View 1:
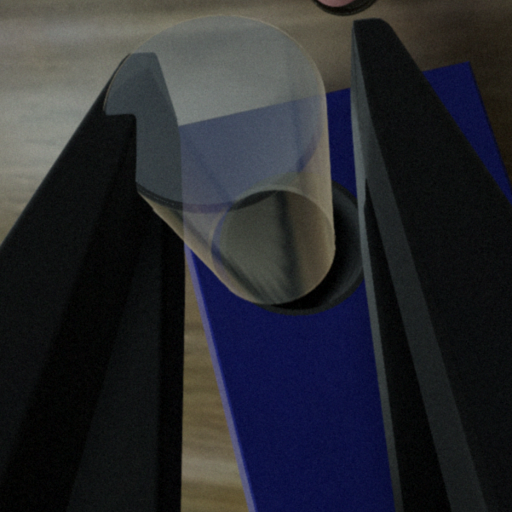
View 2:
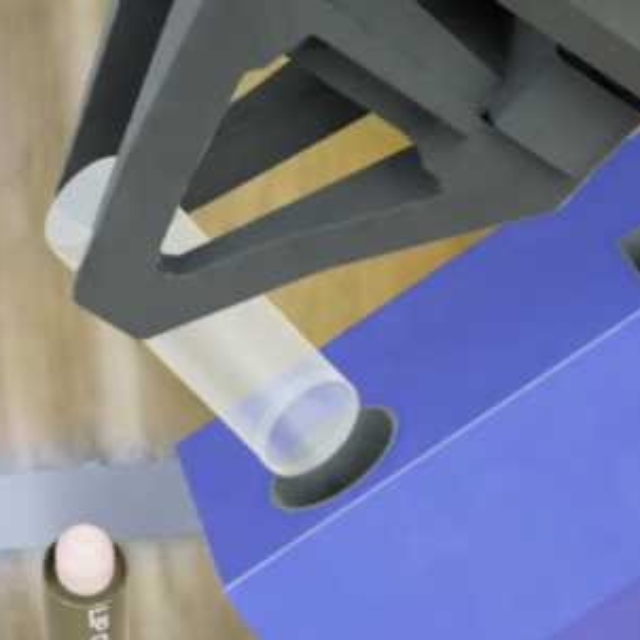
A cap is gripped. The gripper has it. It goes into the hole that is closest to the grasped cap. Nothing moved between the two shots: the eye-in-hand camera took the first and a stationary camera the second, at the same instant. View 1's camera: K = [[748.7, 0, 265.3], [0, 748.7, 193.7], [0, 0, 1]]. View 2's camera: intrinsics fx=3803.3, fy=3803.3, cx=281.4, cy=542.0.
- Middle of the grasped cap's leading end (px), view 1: (272, 245)
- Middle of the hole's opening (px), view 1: (297, 242)
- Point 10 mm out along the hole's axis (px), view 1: (305, 233)
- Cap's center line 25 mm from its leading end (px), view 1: (258, 206)
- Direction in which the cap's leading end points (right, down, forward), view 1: [0.09, 0.27, 0.96]
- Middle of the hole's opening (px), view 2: (333, 457)
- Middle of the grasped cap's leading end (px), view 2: (311, 428)
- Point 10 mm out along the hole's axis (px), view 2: (300, 413)
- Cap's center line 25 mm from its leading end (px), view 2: (220, 334)
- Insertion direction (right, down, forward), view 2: [0.54, 0.72, 0.43]
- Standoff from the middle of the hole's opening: 9.3 mm
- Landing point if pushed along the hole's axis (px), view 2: (342, 469)
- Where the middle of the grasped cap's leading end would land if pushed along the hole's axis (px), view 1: (267, 253)
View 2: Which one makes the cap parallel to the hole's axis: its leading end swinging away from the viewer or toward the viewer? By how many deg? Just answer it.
Toward, 9°
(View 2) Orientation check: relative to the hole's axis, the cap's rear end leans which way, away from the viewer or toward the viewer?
Toward
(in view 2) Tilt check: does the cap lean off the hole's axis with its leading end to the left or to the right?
Right
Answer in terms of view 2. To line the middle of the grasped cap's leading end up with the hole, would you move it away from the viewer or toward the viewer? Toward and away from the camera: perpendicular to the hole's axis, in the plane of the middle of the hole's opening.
Away
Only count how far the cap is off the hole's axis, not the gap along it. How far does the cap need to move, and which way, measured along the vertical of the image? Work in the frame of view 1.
2.1 mm toward the top
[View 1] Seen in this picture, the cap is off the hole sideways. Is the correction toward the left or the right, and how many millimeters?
Toward the right, 5.4 mm
